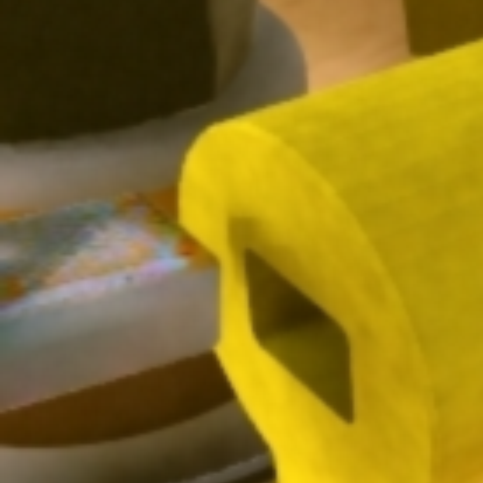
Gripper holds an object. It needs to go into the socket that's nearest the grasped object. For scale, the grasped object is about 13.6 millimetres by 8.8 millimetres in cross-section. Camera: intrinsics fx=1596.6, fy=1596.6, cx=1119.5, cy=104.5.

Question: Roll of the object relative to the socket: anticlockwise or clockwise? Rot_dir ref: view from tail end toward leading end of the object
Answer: anticlockwise
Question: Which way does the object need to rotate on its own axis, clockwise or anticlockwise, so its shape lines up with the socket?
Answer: clockwise
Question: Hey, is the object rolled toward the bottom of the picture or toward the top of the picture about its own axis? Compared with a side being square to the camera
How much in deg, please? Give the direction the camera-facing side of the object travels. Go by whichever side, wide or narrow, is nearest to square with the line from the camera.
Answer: down, 33°
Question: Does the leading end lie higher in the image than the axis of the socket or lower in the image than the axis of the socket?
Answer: higher
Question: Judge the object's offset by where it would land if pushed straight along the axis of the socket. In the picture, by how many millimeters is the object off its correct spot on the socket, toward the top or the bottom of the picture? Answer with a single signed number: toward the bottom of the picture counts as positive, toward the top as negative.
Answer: -9 mm
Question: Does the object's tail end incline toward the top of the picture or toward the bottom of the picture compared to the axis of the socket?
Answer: up
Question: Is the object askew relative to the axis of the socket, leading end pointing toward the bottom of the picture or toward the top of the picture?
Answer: down
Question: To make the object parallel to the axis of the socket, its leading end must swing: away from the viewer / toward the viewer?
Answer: toward
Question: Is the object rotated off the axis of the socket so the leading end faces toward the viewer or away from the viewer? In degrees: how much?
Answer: away, 2°
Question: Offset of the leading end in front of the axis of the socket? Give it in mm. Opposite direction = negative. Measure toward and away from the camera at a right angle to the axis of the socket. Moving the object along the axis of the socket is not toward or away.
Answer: 0
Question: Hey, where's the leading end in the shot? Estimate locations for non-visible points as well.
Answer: [186, 267]
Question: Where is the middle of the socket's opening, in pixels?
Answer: [298, 335]
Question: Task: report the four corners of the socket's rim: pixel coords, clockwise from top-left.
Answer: [242, 241], [348, 331], [355, 430], [252, 339]
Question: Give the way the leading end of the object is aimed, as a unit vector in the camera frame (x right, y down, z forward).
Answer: [0.60, -0.19, 0.78]
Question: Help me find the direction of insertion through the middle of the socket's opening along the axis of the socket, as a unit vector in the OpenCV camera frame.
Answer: [0.58, -0.31, 0.75]
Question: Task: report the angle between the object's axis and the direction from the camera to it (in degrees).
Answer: 69°
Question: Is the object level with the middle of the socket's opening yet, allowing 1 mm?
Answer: no
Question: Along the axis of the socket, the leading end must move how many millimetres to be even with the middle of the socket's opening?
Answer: 5 mm
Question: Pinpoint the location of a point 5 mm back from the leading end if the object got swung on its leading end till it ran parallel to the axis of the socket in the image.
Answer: [120, 291]
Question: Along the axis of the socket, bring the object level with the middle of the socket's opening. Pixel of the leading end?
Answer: [252, 241]
